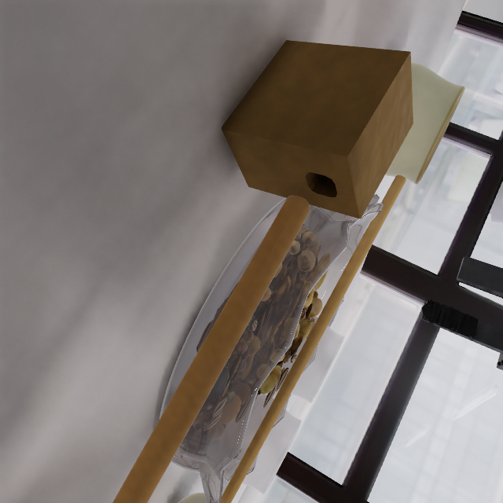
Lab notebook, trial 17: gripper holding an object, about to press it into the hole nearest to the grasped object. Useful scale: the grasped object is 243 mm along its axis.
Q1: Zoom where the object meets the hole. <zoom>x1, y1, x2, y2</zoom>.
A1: <zoom>210, 100, 390, 280</zoom>
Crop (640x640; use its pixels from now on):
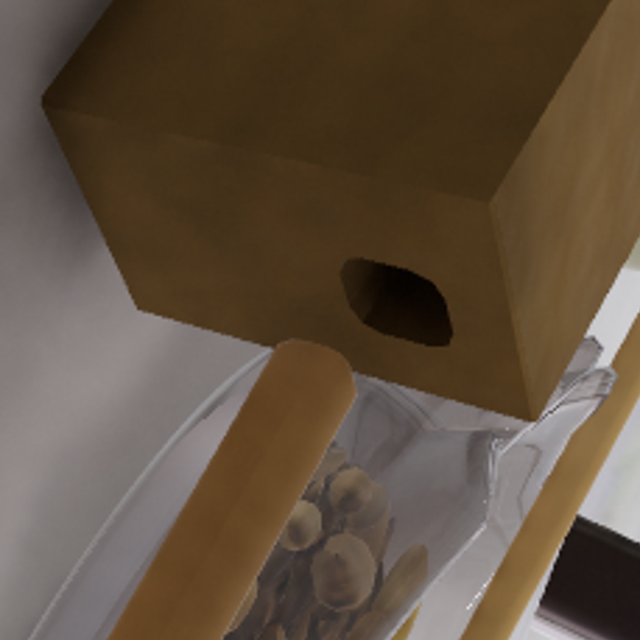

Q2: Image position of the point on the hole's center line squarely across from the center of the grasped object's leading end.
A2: (344, 388)

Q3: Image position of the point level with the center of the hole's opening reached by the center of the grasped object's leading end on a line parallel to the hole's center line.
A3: (374, 277)

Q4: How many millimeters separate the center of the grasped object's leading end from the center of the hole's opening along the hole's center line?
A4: 9.6 mm

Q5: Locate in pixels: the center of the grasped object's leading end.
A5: (322, 362)

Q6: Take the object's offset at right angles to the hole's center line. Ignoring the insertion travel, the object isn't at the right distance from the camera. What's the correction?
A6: Move it farther from the camera.

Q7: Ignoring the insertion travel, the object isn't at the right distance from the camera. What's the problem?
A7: It's too close to the camera.

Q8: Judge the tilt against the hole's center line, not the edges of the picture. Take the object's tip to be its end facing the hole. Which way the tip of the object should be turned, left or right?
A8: It should be turned to the right.

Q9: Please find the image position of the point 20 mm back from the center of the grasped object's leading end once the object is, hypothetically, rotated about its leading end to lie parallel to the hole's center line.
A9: (203, 553)

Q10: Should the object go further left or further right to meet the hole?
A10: right

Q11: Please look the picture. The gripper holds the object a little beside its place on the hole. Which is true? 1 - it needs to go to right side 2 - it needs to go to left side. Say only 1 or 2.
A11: 1

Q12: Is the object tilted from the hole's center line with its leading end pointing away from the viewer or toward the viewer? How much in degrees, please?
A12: Toward, 2°

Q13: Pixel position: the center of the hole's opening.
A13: (395, 303)

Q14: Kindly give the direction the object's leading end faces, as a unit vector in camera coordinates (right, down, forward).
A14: [0.48, -0.82, 0.31]
